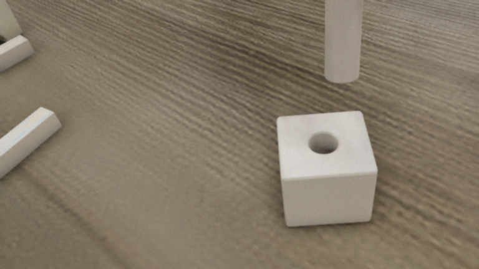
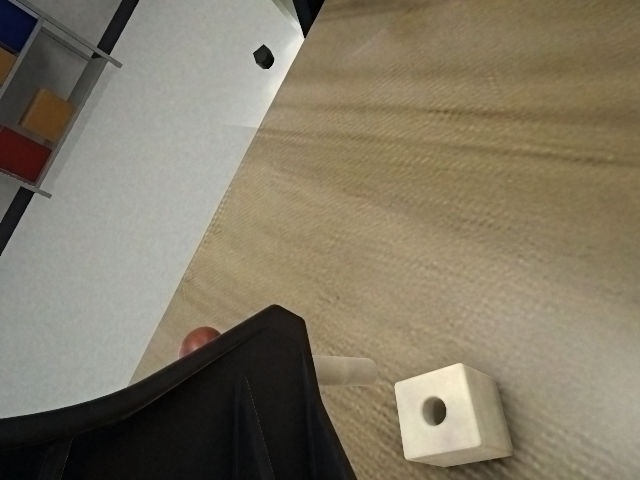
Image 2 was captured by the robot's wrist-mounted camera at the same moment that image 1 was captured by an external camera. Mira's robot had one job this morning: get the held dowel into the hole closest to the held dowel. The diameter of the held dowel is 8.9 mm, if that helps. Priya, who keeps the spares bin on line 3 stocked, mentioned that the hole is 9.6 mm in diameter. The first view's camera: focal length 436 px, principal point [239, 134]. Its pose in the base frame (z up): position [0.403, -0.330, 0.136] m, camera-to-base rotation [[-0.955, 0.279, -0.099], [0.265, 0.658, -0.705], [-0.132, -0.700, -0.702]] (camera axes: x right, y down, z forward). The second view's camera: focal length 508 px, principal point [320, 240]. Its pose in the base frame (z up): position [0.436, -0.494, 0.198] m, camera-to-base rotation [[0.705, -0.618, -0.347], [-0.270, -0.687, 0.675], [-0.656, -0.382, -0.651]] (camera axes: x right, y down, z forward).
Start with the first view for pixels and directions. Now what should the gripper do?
Tilt the held dowel's back end 11 degrees toward the viewer, pivoting on its leading end. Move the held dowel 5 mm to the left and 8 mm away from the viewer. Then push it straight in.
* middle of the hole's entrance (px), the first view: [323, 141]
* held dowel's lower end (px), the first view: [341, 76]
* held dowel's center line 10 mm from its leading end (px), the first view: [342, 40]
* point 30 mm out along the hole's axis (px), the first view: [323, 68]
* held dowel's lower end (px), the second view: [367, 371]
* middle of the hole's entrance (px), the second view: [432, 410]
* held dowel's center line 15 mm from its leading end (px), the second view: [339, 371]
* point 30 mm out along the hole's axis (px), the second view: [385, 395]
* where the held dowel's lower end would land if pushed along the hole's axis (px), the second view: [420, 390]
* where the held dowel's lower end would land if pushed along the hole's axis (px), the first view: [338, 159]
